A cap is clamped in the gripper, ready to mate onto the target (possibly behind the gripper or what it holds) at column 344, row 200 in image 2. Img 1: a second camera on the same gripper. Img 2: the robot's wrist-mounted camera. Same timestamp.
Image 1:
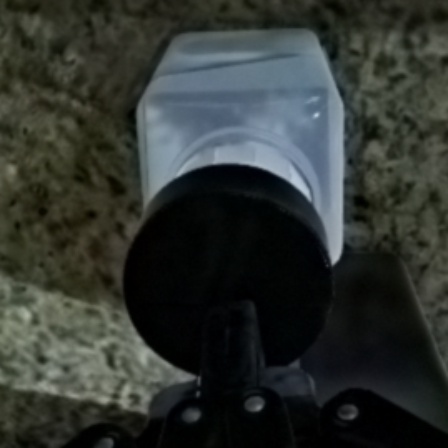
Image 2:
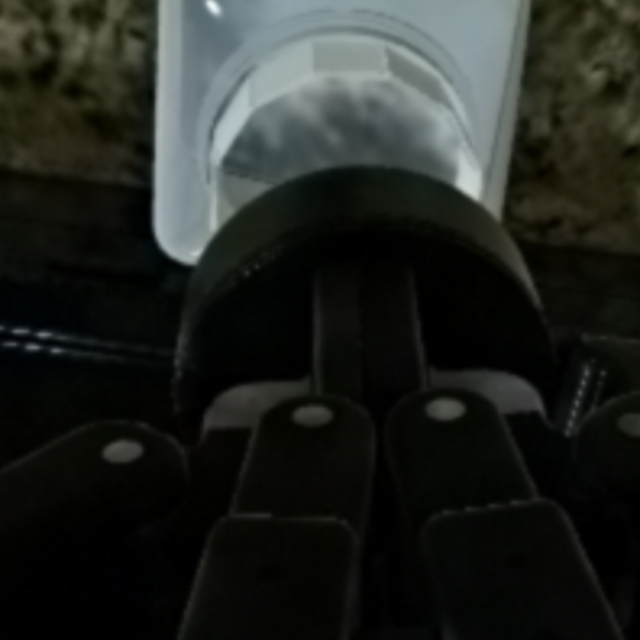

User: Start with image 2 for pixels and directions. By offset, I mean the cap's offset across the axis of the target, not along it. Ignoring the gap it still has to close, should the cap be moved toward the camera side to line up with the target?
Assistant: Yes
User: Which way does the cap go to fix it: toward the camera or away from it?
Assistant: Toward the camera, 7 mm.
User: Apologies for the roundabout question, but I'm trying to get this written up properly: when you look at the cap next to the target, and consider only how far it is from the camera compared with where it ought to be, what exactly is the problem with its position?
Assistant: It's too far from the camera
